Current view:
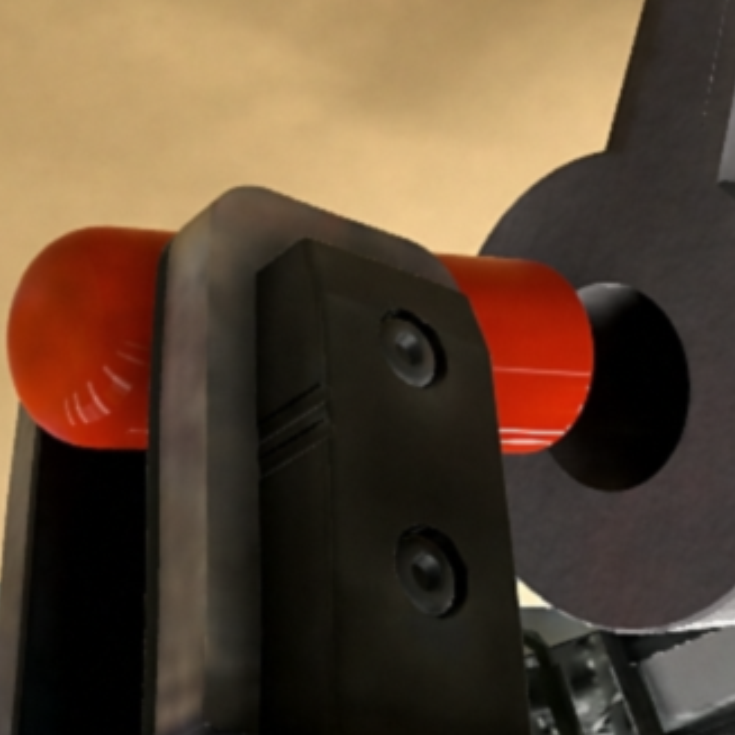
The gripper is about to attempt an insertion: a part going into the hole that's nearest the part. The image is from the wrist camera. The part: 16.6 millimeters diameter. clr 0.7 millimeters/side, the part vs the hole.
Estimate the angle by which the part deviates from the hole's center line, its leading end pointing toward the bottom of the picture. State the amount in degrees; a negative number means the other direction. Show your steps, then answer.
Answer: Leading end at (525, 355)
30 mm back along its center line: (240, 343)
If it were straight, that would be at (244, 342)
The difference has a component of 0.2 px toward the bottom of the picture
At about 13.19 px/mm, that's 0.2 / 13.19 = 0.0 mm
Its rear end leans asin(0.0 / 30) = 0° that way
Answer: 0

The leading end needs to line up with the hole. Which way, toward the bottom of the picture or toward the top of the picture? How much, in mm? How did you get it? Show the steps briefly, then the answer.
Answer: Leading end at (525, 355), hole at (606, 386)
Gap along the axis ≈ 6.4 mm
Pushed straight in, it lands at (576, 358)
Its miss has a component of 26.6 px toward the top of the picture
Scale that way ≈ 11.36 px/mm
Offset = 26.6 / 11.36 = 2.3 mm
Answer: 2.3 mm down

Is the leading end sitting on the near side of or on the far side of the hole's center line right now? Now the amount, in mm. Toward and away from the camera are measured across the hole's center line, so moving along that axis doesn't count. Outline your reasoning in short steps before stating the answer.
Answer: Leading end at (525, 355), hole at (606, 386)
Gap along the axis ≈ 6.4 mm
Pushed straight in, it lands at (576, 358)
Its miss has a component of 30.4 px to the far side
Scale that way ≈ 8.54 px/mm
Offset = 30.4 / 8.54 = 3.6 mm
Answer: 3.6 mm to the far side

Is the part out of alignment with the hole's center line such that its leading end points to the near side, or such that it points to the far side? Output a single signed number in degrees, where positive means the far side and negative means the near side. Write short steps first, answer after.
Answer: Leading end at (525, 355)
30 mm back along its center line: (240, 343)
If it were straight, that would be at (244, 342)
The difference has a component of 3.4 px to the far side
At about 7.54 px/mm, that's 3.4 / 7.54 = 0.5 mm
Its rear end leans asin(0.5 / 30) = 1° that way, so its leading end points to the near side
Answer: -1

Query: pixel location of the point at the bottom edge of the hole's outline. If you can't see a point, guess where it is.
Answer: (604, 491)

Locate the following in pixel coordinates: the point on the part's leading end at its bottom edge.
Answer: (523, 452)

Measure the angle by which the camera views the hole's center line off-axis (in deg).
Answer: 42

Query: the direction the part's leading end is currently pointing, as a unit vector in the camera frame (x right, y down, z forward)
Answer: [0.82, 0.09, 0.56]

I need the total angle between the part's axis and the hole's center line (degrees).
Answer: 1
